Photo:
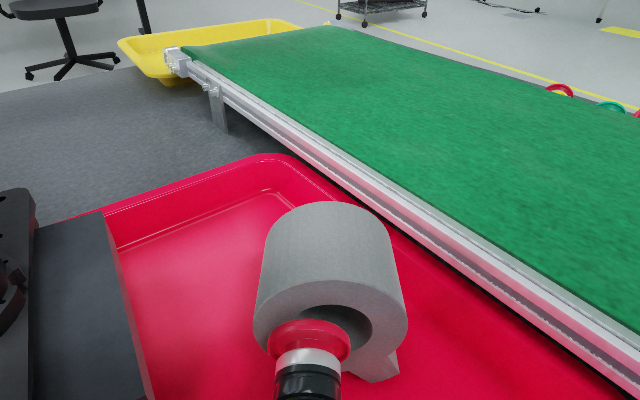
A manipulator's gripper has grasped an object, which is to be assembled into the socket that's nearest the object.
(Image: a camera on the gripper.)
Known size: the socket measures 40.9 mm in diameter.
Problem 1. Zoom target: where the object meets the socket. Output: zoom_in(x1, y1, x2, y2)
zoom_in(170, 150, 420, 400)
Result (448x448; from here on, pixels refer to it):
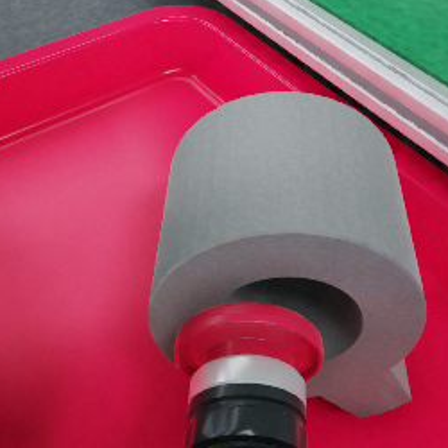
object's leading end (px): [249, 332]
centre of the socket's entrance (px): [286, 325]
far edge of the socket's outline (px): [285, 368]
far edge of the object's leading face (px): [251, 364]
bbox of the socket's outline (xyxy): [211, 277, 363, 368]
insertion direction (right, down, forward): [0.00, -0.60, 0.80]
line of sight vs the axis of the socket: 55.5 degrees
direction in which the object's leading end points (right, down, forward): [0.01, -0.66, 0.75]
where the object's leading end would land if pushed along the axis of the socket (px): [249, 329]
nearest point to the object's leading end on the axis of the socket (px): [287, 328]
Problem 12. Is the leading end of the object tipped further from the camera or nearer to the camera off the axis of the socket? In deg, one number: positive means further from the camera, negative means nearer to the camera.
-4.9
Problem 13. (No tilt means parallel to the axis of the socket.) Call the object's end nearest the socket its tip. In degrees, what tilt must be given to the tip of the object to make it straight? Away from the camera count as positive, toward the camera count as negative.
+4.9°
